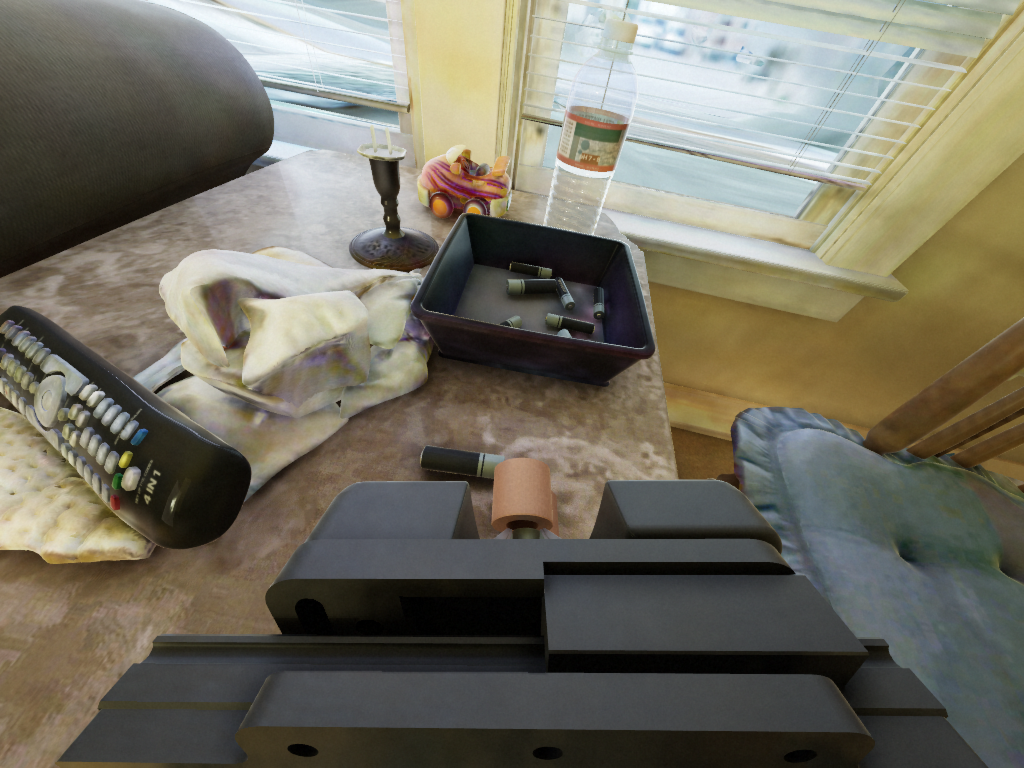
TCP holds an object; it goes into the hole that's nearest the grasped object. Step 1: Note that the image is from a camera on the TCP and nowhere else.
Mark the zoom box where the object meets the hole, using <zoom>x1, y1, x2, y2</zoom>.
<zoom>480, 480, 580, 580</zoom>
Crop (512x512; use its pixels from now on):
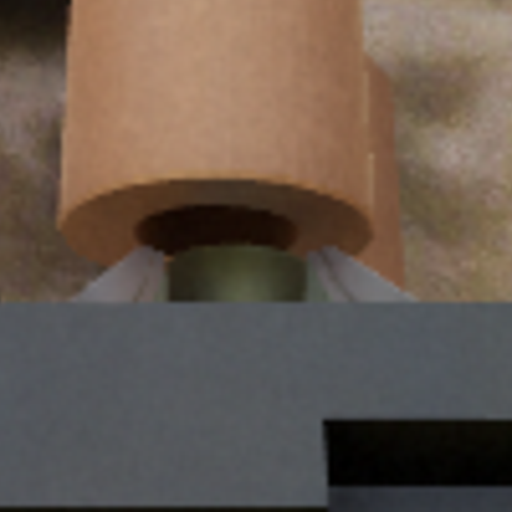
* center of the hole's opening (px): (216, 234)
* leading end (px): (236, 254)
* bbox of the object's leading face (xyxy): [161, 229, 311, 277]
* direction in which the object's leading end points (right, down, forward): [0.02, -0.76, 0.65]
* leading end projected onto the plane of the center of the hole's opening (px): (236, 241)
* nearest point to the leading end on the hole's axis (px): (216, 247)
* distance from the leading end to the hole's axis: 0.0026 m
